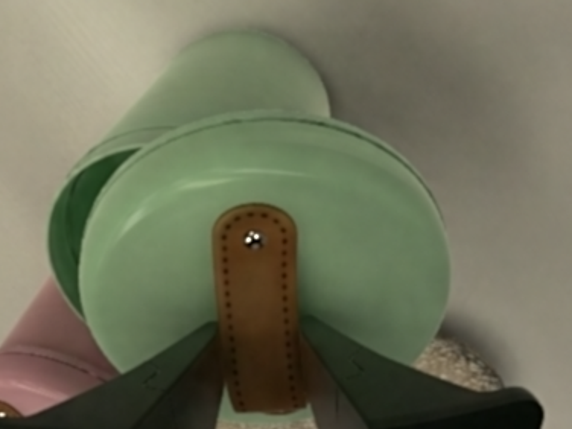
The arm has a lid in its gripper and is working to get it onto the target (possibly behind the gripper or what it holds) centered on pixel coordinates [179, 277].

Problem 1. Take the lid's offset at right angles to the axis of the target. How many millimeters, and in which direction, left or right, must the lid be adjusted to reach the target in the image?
27.0 mm, left
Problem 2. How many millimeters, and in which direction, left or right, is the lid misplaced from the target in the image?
27.0 mm, right
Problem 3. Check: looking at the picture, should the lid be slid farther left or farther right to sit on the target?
Farther left
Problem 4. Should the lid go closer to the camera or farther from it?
Farther
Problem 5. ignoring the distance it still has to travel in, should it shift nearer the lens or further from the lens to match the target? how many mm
further from the lens, 21.2 mm
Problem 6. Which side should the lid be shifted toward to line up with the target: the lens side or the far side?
the far side
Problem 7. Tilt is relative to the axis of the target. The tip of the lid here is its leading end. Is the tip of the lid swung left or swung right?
It's swung left.
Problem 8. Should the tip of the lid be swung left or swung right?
It should be swung right.
